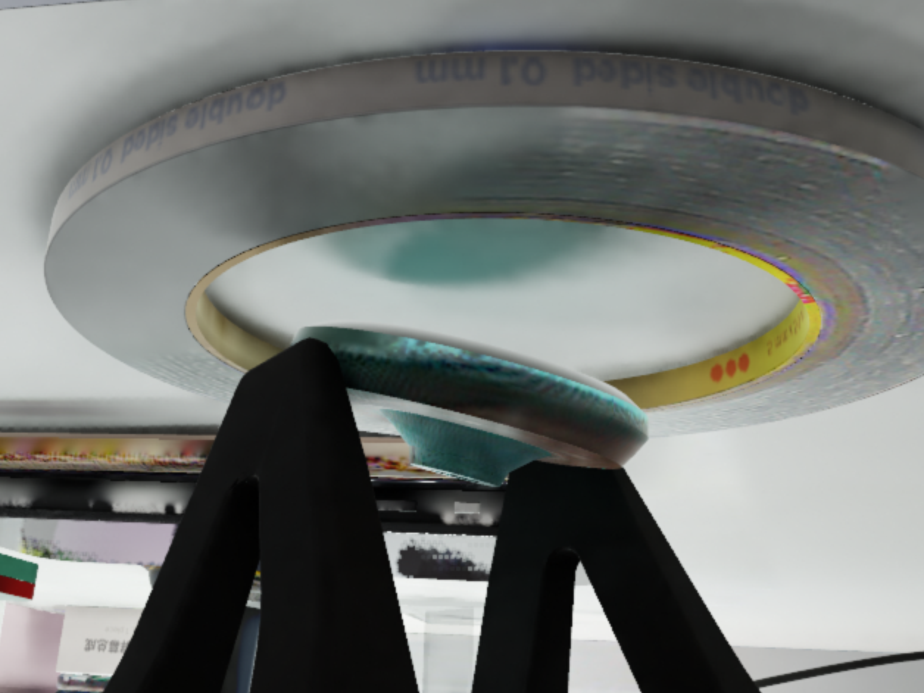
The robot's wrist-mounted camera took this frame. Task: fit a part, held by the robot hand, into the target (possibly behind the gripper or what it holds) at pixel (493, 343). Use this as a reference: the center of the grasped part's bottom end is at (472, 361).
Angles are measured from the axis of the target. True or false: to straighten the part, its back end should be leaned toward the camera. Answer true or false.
true
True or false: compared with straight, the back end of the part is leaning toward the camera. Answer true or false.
false
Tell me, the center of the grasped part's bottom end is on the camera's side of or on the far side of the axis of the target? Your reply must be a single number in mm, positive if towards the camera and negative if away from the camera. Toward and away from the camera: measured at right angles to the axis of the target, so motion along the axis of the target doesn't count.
11.8
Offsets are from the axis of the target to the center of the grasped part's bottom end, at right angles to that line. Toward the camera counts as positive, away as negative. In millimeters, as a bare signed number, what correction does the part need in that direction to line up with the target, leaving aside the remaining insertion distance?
-11.8
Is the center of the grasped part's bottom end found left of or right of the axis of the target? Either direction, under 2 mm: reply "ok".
left
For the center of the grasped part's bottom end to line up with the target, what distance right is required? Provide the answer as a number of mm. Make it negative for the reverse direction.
2.6
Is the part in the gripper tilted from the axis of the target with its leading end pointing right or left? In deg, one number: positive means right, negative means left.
12
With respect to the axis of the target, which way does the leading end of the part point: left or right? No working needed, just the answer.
right
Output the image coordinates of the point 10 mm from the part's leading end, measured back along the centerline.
(453, 442)
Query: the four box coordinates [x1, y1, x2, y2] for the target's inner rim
[197, 220, 810, 418]
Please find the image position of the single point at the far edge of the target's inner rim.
(490, 418)
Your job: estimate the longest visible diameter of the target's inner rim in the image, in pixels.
613
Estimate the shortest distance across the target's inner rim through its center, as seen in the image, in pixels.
198
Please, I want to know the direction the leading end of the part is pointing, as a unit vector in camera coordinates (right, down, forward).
[0.25, -0.94, 0.23]
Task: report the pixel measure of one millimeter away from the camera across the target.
2.4
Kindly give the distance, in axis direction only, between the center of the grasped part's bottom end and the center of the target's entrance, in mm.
6.3
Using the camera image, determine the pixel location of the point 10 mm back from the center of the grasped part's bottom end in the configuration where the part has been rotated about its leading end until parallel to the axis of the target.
(471, 443)
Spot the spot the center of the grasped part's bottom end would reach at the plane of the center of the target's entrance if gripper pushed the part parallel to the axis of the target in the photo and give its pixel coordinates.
(473, 312)
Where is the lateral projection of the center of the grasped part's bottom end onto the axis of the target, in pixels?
(492, 388)
